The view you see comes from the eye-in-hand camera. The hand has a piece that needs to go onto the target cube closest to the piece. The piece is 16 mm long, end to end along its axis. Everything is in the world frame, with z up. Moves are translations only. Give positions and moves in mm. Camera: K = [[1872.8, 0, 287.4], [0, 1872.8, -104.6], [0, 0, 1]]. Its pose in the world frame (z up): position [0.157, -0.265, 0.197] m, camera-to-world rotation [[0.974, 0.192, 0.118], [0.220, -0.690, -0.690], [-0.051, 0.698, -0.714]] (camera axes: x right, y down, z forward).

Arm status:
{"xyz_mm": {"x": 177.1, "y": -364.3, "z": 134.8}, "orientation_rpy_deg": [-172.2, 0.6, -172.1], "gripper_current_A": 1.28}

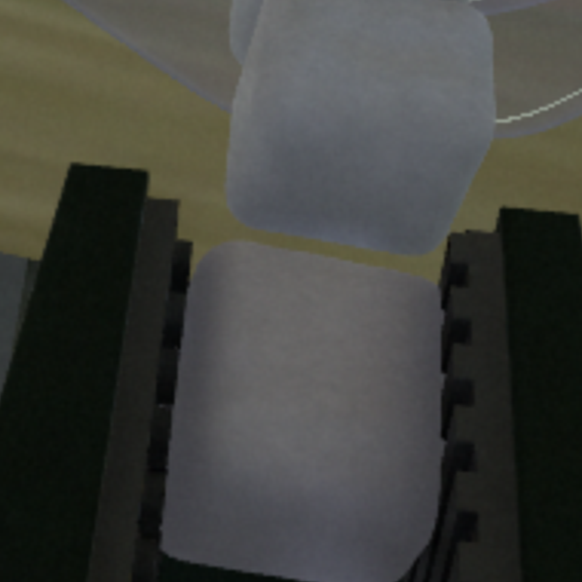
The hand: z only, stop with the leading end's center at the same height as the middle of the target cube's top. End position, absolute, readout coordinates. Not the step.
{"x": 177.1, "y": -364.3, "z": 124.7}
